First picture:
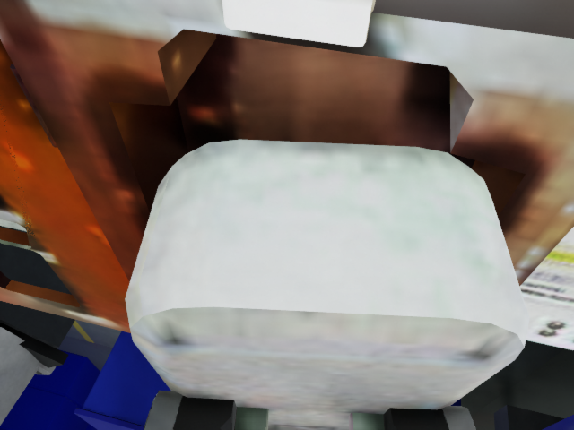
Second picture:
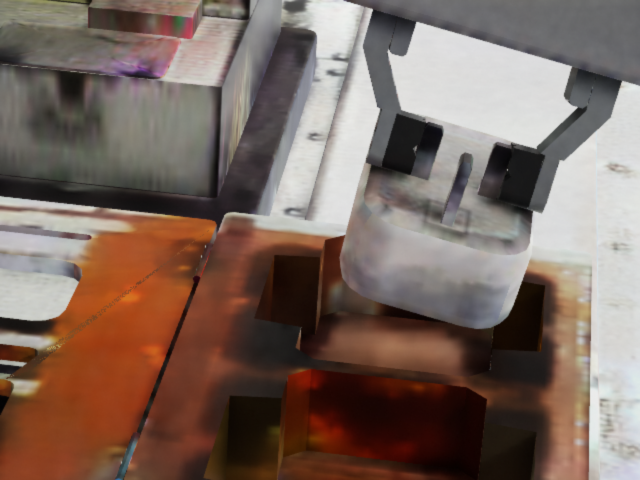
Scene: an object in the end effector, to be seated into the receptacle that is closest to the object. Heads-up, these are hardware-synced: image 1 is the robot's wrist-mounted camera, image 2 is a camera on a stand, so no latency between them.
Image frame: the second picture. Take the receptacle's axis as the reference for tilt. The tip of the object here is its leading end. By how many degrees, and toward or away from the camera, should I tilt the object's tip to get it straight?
3 degrees, toward the camera.
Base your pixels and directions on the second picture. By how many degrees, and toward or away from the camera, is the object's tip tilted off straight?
3 degrees, away from the camera.
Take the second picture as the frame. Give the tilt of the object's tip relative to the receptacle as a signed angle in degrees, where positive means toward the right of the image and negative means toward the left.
-11°
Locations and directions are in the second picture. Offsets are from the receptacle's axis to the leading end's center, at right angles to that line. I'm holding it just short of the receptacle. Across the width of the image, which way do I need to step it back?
To the left.
